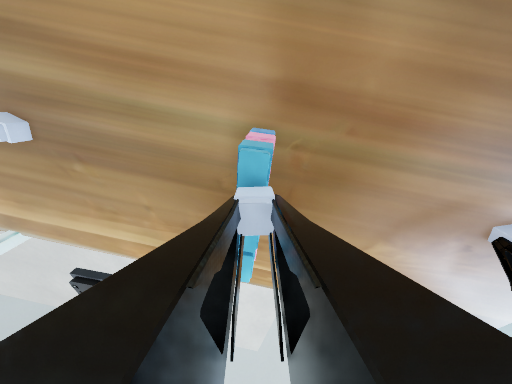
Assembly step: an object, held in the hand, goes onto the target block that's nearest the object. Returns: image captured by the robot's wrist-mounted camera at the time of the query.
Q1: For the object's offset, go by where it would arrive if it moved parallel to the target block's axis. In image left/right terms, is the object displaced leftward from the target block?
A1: No
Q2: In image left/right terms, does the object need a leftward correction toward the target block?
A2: Yes
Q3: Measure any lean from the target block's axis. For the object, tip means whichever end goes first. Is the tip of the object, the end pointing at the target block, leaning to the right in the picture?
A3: No
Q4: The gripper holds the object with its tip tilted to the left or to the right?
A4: The tip is tilted to the left.
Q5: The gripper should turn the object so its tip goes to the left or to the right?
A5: So the tip goes to the right.
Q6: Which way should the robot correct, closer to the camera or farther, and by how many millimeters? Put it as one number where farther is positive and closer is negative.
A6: -10 mm
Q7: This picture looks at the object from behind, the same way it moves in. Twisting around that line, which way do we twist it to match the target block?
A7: Clockwise.
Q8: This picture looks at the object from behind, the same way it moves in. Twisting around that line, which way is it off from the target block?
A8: Counterclockwise.
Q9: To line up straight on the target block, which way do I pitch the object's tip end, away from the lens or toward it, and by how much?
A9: Toward the lens, 12°
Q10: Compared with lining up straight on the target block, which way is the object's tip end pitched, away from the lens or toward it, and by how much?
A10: Away from the lens, 12°
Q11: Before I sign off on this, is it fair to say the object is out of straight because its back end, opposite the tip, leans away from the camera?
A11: No
